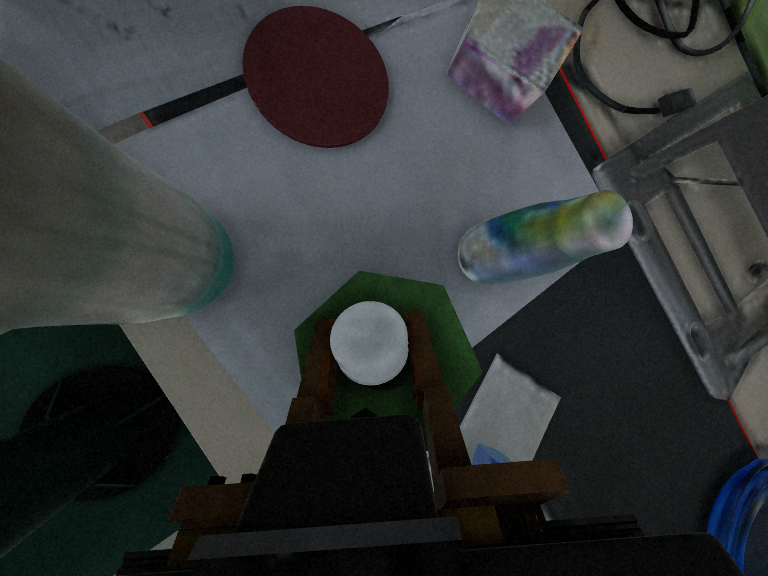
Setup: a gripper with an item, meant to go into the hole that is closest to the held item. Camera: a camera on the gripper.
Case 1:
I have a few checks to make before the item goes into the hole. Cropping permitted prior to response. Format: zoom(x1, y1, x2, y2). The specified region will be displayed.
zoom(310, 290, 460, 440)
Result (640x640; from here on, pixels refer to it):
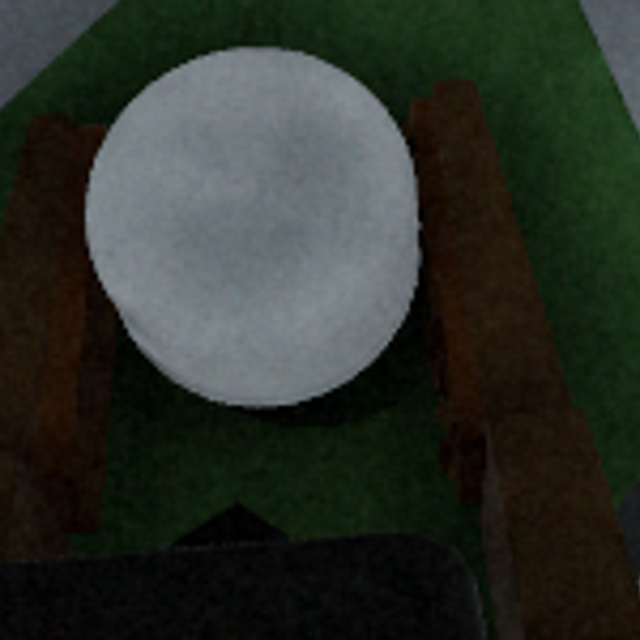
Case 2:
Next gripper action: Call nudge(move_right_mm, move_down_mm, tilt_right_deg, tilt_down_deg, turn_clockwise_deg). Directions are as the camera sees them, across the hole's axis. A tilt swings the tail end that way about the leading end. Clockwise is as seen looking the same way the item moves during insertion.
nudge(3.9, -1.1, -1, 3, 0)
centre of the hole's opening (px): [310, 254]
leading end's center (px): [265, 247]
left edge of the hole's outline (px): [149, 257]
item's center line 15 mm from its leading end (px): [249, 194]
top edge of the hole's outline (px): [311, 102]
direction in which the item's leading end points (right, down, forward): [0.06, 0.50, 0.87]
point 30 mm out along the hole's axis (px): [285, 164]
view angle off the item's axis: 18°
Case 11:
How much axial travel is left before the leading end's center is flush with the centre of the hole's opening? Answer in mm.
Can't tell exactly when looking along the axis: about 0 to 10 mm. A look from the side would help.
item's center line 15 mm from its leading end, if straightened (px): [247, 204]
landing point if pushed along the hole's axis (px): [273, 265]
